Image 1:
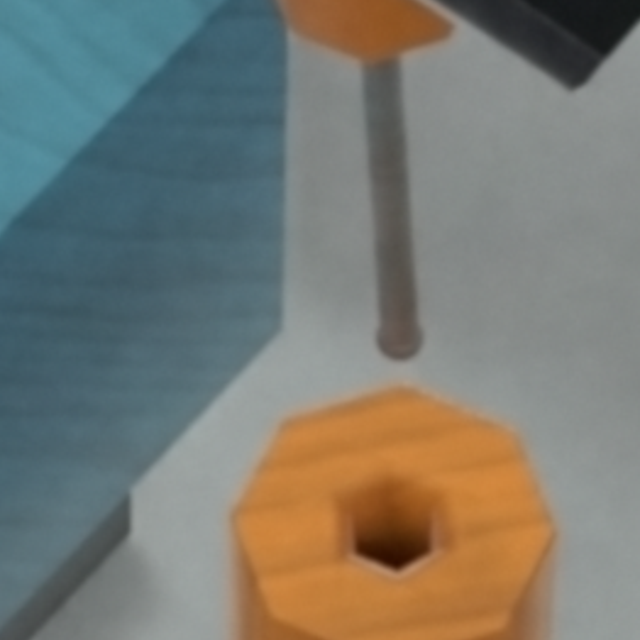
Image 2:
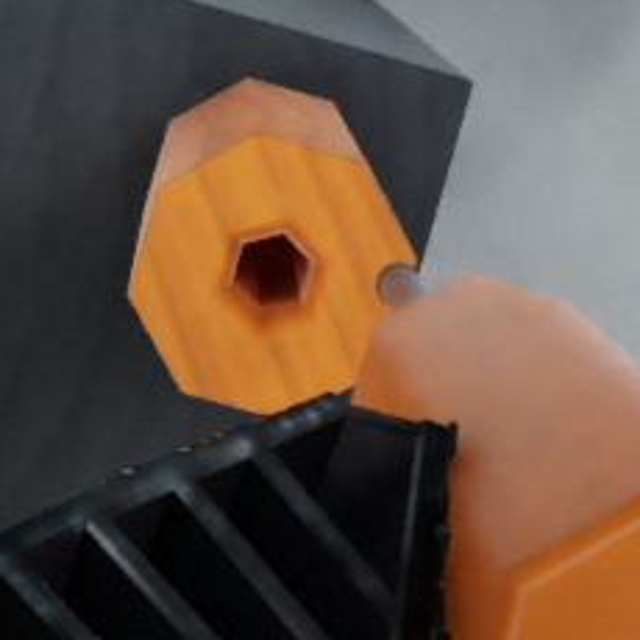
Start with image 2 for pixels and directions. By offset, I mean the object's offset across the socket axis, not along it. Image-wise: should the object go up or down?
Down

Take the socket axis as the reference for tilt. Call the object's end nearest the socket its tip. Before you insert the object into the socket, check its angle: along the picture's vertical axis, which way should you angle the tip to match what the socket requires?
Up

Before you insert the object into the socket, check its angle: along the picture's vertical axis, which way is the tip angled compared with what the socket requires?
Down

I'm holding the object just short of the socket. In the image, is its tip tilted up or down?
Down

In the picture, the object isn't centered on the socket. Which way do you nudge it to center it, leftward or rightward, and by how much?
Leftward, 9.4 mm

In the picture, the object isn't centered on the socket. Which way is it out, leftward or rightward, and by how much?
Rightward, 9.4 mm

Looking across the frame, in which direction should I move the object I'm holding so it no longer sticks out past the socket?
To the left.
